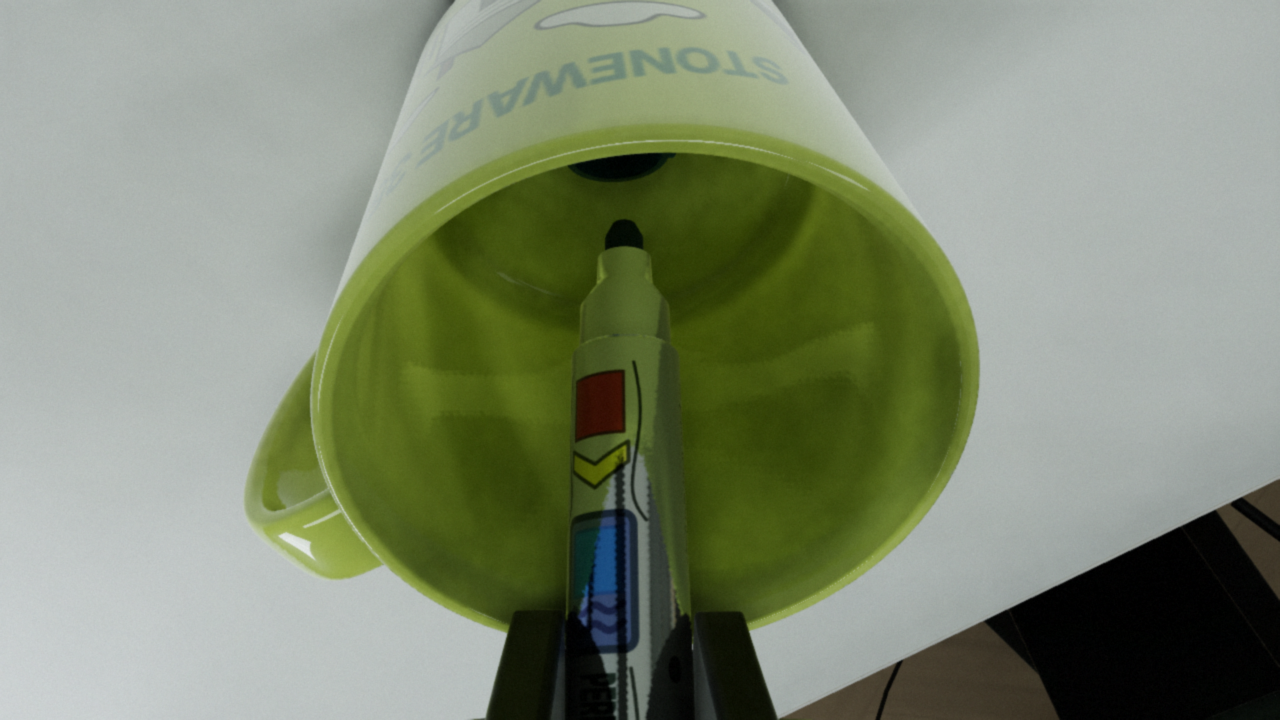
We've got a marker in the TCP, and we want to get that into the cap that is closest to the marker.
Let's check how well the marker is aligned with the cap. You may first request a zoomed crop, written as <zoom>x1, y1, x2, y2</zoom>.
<zoom>490, 100, 790, 400</zoom>
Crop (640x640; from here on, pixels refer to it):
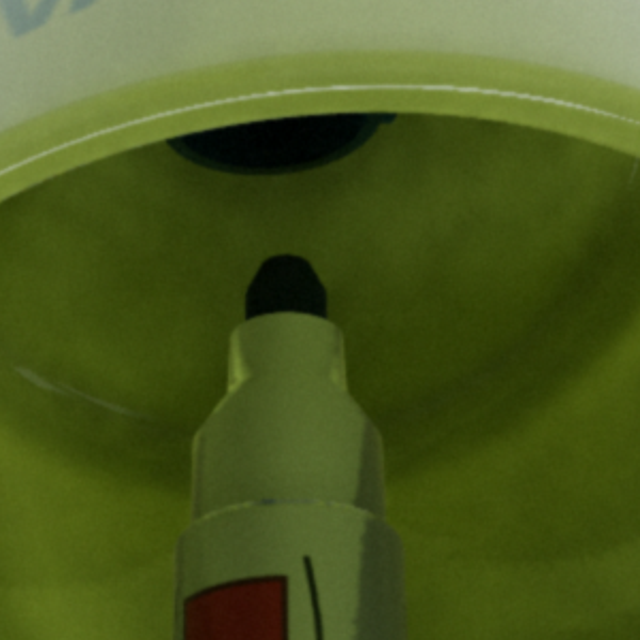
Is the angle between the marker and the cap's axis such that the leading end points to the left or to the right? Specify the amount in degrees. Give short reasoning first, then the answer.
Leading end at [285, 258]
20 mm back along its center line: [288, 488]
If it were straight, that would be at [304, 494]
The difference has a component of 15.9 px to the left
At about 13.22 px/mm, that's 15.9 / 13.22 = 1.2 mm
Its back end leans asin(1.2 / 20) = 3° that way, so its leading end points to the right
=> right, 3 degrees
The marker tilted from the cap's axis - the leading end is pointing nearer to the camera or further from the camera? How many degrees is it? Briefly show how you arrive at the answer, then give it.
Leading end at [285, 258]
20 mm back along its center line: [288, 488]
If it were straight, that would be at [304, 494]
The difference has a component of 6.0 px nearer to the camera
At about 4.75 px/mm, that's 6.0 / 4.75 = 1.3 mm
Its back end leans asin(1.3 / 20) = 4° that way, so its leading end points further from the camera
=> further, 4 degrees
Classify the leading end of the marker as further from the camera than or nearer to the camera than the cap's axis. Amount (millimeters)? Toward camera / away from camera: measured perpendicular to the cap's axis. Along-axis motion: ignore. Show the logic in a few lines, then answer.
Leading end at [285, 258], cap at [271, 119]
Gap along the axis ≈ 10.6 mm
Pushed straight in, it lands at [276, 140]
Its miss has a component of 21.9 px further from the camera
Scale that way ≈ 6.51 px/mm
Offset = 21.9 / 6.51 = 3.4 mm
=> further, 3.4 mm
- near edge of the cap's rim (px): [267, 66]
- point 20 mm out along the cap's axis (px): [290, 348]
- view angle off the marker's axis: 59 degrees
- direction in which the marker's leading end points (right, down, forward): [-0.02, -0.92, 0.39]
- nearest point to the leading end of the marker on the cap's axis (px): [281, 239]
